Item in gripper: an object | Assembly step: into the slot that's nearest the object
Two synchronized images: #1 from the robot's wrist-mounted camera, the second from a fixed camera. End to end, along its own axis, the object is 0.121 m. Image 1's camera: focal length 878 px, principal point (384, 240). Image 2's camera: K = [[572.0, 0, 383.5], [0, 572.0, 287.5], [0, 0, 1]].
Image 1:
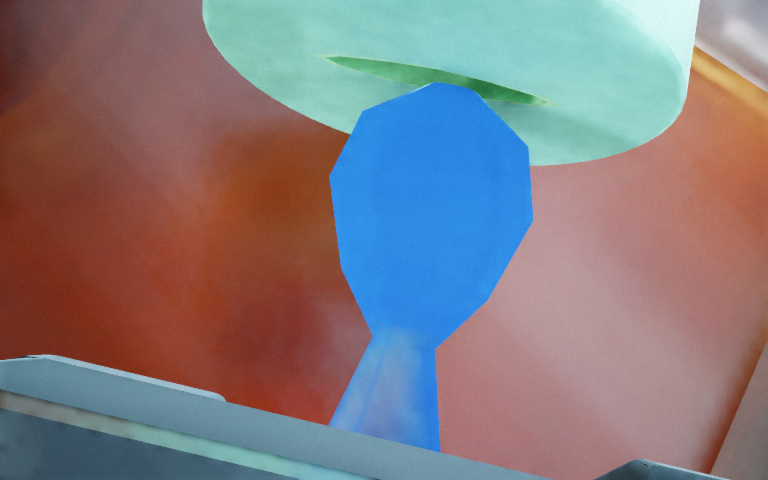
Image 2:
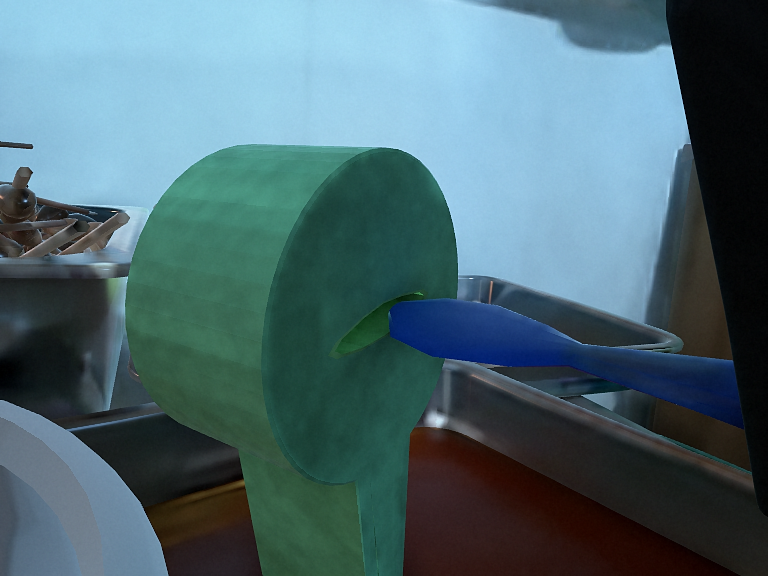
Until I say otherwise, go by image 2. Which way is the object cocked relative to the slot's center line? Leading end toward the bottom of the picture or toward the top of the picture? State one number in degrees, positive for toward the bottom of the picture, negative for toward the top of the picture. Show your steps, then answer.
Leading end at (397, 309)
50 mm back along its center line: (610, 362)
If it were straight, that would be at (612, 353)
The difference has a component of 9.5 px toward the bottom of the picture
At about 5.09 px/mm, that's 9.5 / 5.09 = 1.9 mm
Its tail end leans asin(1.9 / 50) = 2° that way, so its leading end points toward the top of the picture
So: -2
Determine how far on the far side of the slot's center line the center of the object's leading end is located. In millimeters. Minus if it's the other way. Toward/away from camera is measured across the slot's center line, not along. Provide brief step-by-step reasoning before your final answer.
Image 2: leading end at (397, 309), slot at (384, 319)
Image 1: leading end at (454, 88), slot at (436, 79)
Let g be the gap along the axis, d the offset away from image 2's camera, and s the offset downward in image 2
s ≈ -3.0 mm
In image 2 it looks 2.5 mm out along the axis: 0.85 g + 0.52 d + 0.01 s = 2.5
In image 1 it looks 3.2 mm across the axis (right is positive): 0.9 d - 0.43 s = 3.2
Solving: g = 1.7 mm, d = 2.1 mm
So: +2.1
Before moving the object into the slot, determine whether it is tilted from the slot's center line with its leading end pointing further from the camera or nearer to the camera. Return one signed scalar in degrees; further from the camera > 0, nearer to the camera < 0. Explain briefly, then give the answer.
If it were straight, the object would be seen about 60° from end-on
It's seen about 60° from end-on
Its tail end leans 60 - 60 = 0°
So: 0
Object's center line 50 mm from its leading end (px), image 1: (390, 385)
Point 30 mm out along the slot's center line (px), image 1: (400, 249)
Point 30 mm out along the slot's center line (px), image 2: (501, 344)
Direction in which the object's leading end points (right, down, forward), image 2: [-0.83, -0.19, 0.52]
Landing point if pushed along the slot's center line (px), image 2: (391, 308)
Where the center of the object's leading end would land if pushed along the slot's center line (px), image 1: (456, 79)
